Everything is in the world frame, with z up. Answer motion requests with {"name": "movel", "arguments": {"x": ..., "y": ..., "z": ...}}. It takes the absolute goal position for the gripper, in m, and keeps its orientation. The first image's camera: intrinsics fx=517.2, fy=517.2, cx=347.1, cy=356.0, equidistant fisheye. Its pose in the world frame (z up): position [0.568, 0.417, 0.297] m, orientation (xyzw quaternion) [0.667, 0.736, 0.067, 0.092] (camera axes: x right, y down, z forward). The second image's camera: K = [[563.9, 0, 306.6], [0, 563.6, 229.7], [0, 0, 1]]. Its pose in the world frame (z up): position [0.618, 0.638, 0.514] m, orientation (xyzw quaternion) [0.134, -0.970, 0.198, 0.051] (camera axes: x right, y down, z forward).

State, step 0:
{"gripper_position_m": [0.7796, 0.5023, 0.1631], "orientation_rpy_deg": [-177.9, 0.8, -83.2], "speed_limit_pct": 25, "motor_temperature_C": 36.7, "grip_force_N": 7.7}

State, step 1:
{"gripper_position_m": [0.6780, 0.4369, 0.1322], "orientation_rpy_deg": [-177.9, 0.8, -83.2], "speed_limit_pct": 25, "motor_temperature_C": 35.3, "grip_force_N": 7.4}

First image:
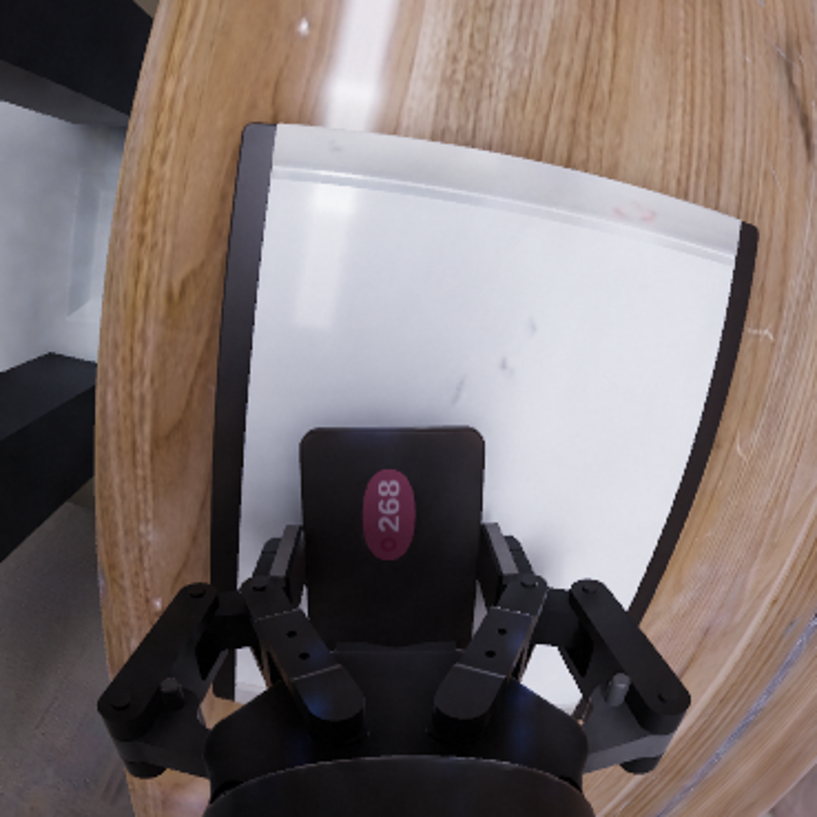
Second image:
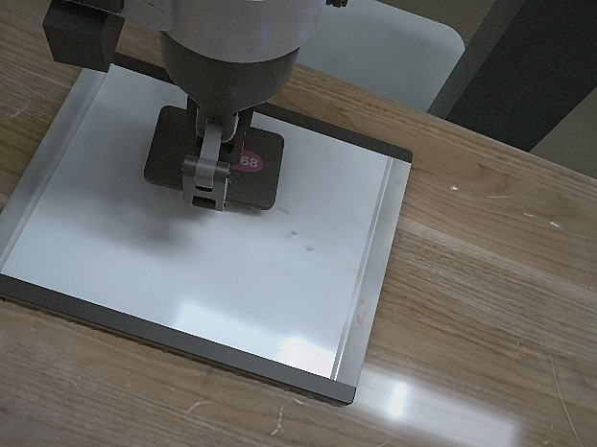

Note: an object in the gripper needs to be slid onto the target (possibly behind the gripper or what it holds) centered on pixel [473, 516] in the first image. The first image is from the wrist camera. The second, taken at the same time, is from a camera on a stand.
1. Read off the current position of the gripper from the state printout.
[0.6780, 0.4369, 0.1322]
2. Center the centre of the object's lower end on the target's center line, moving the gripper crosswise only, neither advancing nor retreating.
{"name": "movel", "arguments": {"x": 0.6703, "y": 0.4701, "z": 0.1322}}
